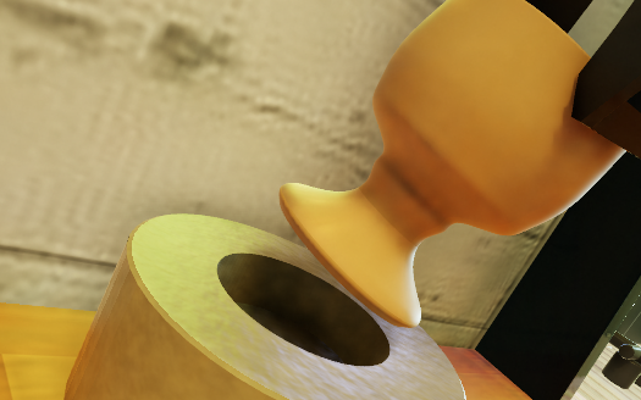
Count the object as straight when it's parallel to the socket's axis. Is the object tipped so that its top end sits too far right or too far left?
right
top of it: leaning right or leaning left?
right
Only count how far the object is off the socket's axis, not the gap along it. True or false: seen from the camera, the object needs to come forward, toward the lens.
True
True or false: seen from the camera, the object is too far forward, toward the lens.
False
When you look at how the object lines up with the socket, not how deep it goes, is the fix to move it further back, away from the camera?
No
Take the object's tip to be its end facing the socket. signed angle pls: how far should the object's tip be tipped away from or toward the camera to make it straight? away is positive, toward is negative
+4°
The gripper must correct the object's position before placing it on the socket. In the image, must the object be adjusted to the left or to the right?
To the left
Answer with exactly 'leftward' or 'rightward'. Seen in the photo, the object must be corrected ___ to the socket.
leftward
